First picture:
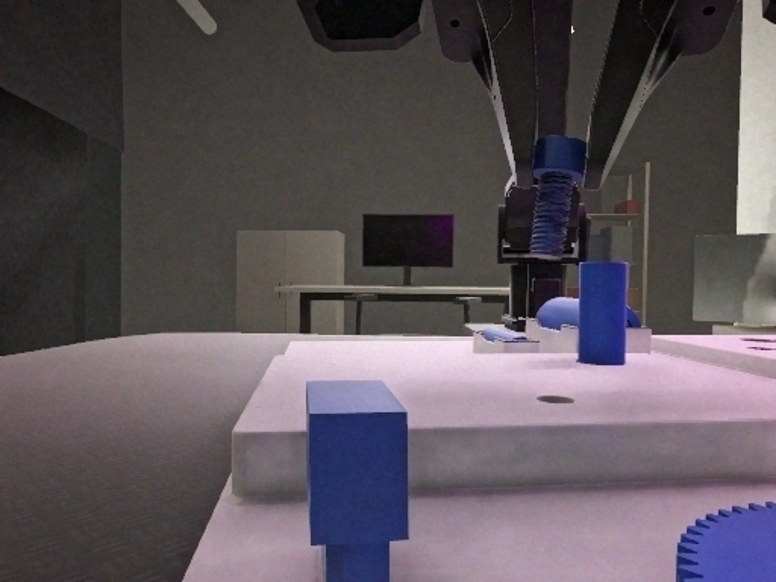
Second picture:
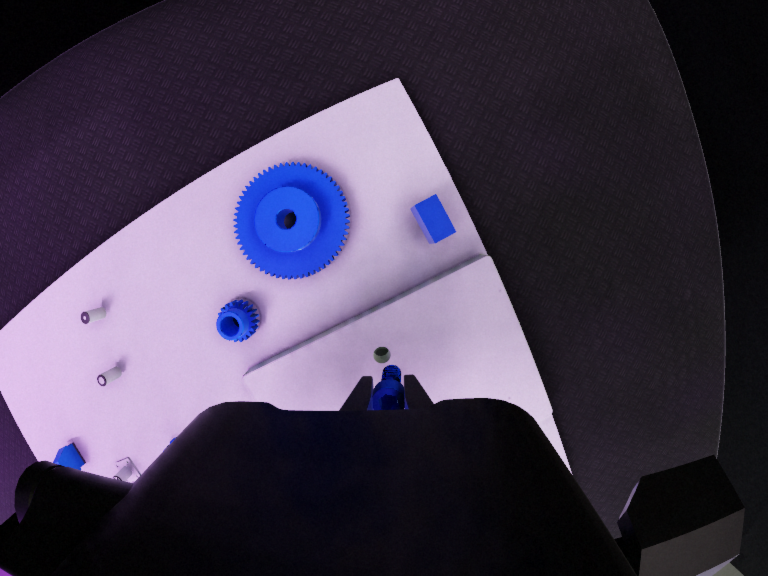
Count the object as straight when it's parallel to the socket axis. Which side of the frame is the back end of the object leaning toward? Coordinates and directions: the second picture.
Left

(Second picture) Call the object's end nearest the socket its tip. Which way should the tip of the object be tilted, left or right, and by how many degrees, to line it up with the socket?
Left, 8 degrees

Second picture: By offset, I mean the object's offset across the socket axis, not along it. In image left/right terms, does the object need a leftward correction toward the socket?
Yes

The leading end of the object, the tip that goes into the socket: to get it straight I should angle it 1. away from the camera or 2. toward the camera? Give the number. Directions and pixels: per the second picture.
1

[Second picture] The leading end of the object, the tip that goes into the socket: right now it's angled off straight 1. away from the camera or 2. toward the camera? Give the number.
2

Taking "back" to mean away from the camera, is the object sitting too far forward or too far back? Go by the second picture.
too far forward

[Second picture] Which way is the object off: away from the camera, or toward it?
toward
